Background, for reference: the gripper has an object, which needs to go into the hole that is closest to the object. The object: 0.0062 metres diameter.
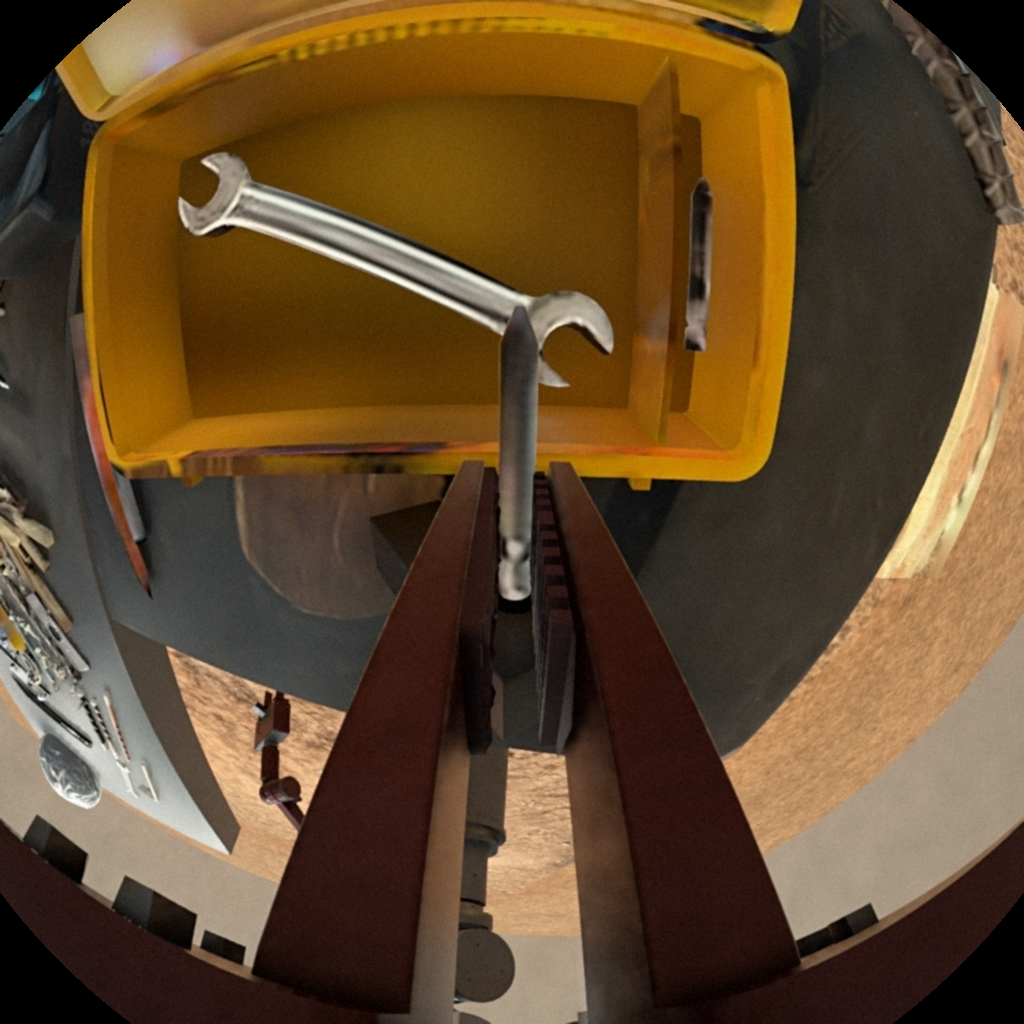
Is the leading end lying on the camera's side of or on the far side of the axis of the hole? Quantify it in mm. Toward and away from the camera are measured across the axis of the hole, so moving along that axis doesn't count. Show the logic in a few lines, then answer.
Leading end at [514, 591], hole at [514, 599]
Gap along the axis ≈ 5.2 mm
Pushed straight in, it lands at [514, 611]
Its miss has a component of 12.4 px towards the camera
Scale that way ≈ 2.94 px/mm
Offset = 12.4 / 2.94 = 4.2 mm
So: camera's side, 4.2 mm
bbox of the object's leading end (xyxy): [498, 582, 530, 601]
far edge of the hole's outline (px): [515, 585]
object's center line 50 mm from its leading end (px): [519, 325]
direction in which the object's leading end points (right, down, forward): [-0.01, 0.90, 0.43]
